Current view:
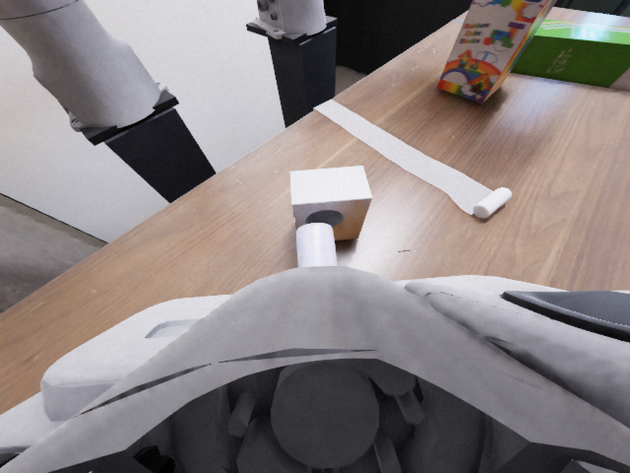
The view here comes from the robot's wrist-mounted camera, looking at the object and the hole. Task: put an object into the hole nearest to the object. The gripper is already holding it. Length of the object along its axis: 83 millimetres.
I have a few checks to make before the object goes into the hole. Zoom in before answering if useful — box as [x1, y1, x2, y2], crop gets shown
[260, 190, 370, 300]
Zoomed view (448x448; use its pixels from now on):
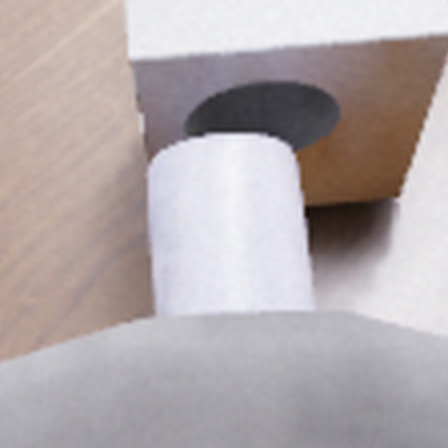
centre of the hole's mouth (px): (262, 122)
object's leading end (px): (221, 162)
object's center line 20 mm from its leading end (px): (228, 241)
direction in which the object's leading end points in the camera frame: [-0.09, -0.90, 0.42]
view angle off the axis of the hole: 56°
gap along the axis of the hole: 10 mm
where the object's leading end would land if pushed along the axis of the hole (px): (217, 128)
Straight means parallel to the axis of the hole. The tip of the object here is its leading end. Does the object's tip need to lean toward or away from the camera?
It needs to lean away from the camera.
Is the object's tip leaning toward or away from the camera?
It's leaning toward the camera.
